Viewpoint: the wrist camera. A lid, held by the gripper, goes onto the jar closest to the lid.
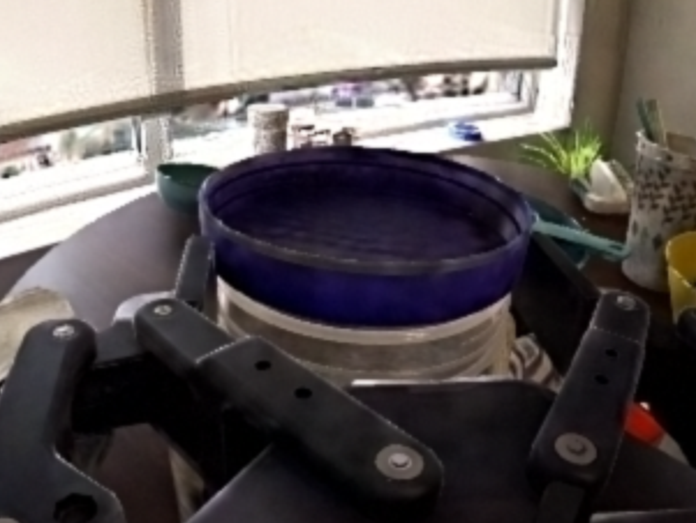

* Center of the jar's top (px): [362, 249]
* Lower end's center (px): [363, 244]
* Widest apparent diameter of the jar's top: 303 px
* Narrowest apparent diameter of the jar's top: 139 px
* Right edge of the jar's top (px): [512, 263]
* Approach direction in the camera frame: [0.01, 0.85, 0.52]
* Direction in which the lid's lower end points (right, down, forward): [0.01, 0.86, 0.50]
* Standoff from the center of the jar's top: 0.0043 m
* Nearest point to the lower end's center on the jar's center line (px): [363, 236]
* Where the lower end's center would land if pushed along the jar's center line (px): [362, 257]
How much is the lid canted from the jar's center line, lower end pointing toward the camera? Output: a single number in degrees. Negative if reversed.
1.1
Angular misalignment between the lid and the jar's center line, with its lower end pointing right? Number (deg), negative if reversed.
0.2
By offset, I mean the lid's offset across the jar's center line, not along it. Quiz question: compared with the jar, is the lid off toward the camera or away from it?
Toward it
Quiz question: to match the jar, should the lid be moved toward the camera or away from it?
Away from it
